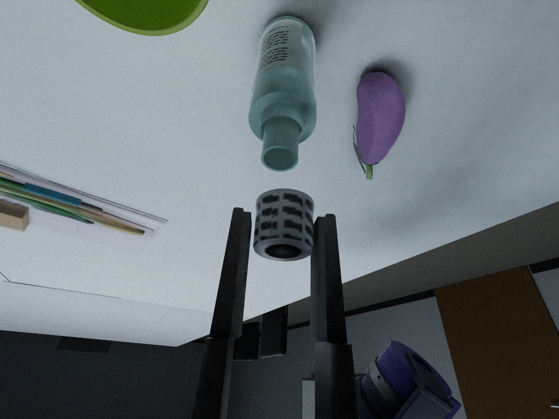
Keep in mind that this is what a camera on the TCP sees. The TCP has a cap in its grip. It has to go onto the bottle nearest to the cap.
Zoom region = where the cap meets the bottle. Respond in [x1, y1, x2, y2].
[230, 120, 400, 290]
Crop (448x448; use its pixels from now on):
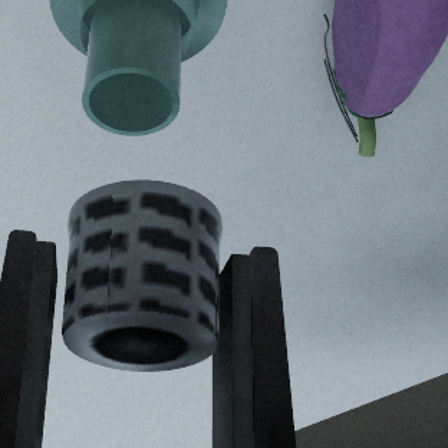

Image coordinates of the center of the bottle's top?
[130, 103]

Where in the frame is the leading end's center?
[145, 224]

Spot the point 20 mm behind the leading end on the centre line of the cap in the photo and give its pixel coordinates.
[140, 328]

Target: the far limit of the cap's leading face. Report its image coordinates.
[141, 262]

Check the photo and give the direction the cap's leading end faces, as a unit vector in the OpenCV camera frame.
[0.05, -0.85, 0.52]

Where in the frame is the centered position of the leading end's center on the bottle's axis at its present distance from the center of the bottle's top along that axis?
[122, 229]

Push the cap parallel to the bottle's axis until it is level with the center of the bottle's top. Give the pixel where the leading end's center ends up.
[150, 98]

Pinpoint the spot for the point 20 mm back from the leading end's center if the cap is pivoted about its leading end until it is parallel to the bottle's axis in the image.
[140, 327]

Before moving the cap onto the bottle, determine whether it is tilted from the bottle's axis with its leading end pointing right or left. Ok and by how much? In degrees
Left, 0.2 deg

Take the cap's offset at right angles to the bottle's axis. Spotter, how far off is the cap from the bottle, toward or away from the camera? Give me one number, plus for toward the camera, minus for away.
+1.8 mm

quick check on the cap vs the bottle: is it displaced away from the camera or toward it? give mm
toward the camera, 1.8 mm

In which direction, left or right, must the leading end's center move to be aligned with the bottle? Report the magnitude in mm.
Left, 4.0 mm

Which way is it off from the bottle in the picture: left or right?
Right

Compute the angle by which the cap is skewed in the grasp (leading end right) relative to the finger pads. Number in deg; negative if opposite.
0.5
